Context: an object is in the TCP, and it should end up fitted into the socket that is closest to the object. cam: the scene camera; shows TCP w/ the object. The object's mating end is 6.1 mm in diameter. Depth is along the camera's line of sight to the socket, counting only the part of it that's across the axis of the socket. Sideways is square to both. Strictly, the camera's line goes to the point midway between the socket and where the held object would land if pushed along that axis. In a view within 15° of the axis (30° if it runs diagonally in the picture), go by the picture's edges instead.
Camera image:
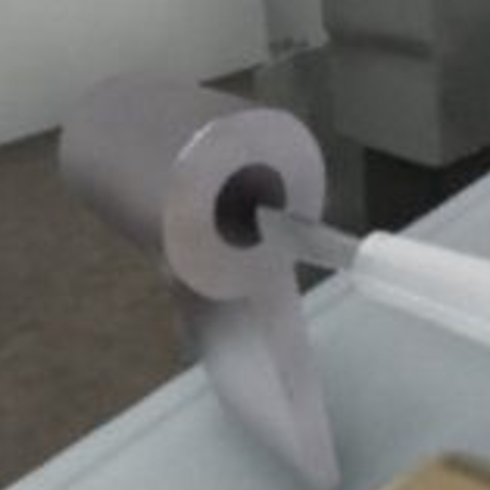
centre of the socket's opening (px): [251, 206]
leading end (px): [262, 224]
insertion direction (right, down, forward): [-0.63, -0.26, 0.73]
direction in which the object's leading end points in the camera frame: [-0.65, -0.14, 0.75]
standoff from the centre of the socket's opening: 13.0 mm
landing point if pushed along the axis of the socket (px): [200, 191]
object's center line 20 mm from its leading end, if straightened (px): [399, 298]
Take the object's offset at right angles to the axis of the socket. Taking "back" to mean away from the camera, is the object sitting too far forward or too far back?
too far forward
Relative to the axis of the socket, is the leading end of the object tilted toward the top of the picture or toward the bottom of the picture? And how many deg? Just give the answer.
down, 6 degrees
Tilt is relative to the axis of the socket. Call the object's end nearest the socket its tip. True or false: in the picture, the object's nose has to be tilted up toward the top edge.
True
